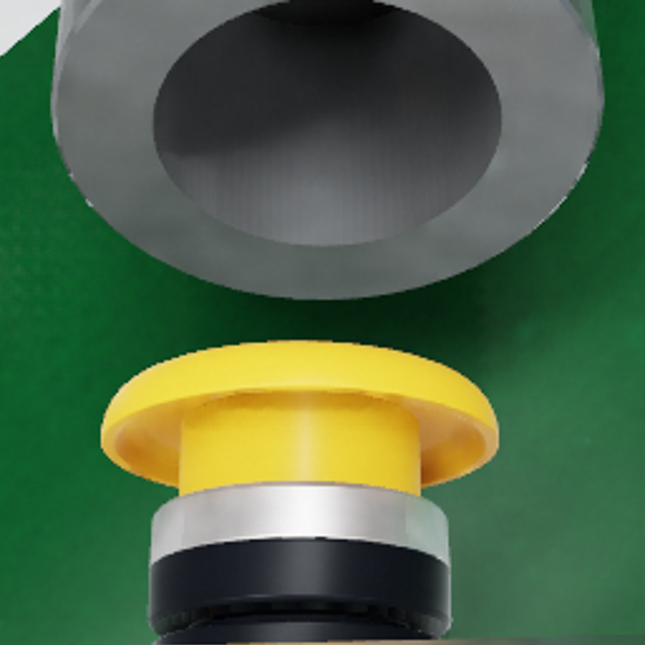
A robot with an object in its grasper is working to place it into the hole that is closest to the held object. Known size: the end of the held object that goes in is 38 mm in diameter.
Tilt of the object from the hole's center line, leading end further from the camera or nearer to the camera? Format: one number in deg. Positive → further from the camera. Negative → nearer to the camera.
-16

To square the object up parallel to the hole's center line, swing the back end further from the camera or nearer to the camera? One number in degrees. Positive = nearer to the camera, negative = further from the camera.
16

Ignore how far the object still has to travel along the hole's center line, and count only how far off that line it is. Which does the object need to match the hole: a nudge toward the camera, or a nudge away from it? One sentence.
It needs a nudge away from the camera.

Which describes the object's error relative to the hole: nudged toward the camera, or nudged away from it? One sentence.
It's nudged toward the camera.
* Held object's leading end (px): x=299, y=394
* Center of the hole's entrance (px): x=327, y=132
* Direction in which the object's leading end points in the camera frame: [0.00, -0.96, 0.30]
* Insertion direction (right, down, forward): [0.00, -0.84, 0.54]
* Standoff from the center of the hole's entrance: 37.6 mm
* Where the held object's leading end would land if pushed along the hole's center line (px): x=298, y=112
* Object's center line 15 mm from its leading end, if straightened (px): x=300, y=527
